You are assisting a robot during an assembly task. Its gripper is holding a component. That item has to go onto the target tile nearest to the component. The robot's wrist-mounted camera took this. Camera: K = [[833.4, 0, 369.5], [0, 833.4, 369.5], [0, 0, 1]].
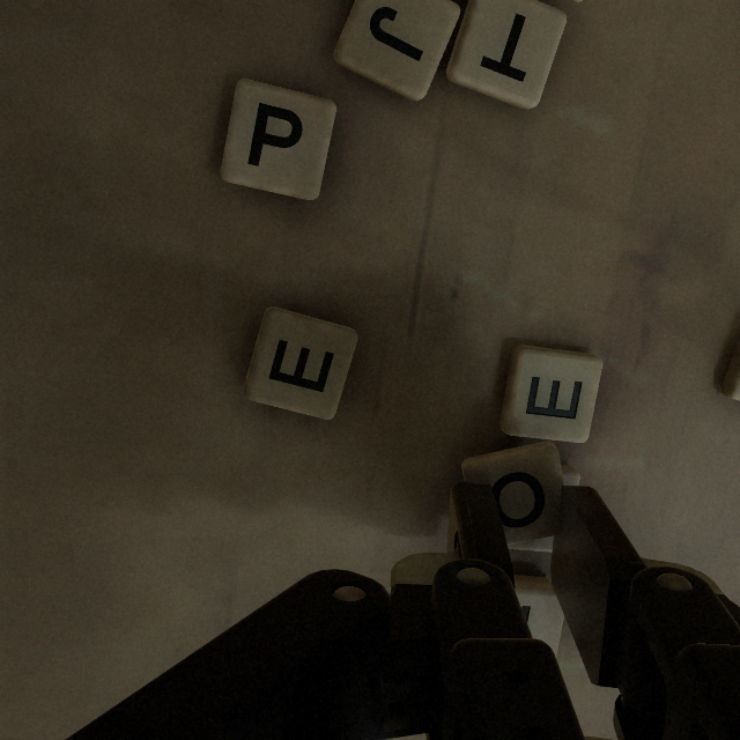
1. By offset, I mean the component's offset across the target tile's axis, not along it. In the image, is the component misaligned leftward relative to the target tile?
Yes
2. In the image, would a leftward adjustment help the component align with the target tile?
No
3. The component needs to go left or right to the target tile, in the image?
Right
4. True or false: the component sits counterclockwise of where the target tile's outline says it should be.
True.
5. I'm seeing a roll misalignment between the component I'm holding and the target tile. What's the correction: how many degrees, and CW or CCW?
21° CW
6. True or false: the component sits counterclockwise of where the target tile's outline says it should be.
True.
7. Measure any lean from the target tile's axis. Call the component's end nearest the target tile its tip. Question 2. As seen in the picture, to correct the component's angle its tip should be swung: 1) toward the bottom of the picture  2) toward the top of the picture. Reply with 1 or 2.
1
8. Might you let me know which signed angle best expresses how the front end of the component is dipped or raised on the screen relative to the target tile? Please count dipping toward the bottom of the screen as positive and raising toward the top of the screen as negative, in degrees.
-4°
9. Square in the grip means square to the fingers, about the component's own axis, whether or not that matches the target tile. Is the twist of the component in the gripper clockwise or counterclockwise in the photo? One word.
counterclockwise
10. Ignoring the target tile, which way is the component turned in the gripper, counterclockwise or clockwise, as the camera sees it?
It's turned counterclockwise in the gripper.
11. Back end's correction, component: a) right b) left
a
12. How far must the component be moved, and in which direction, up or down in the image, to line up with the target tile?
6.8 mm down
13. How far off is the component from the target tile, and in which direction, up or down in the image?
6.8 mm up
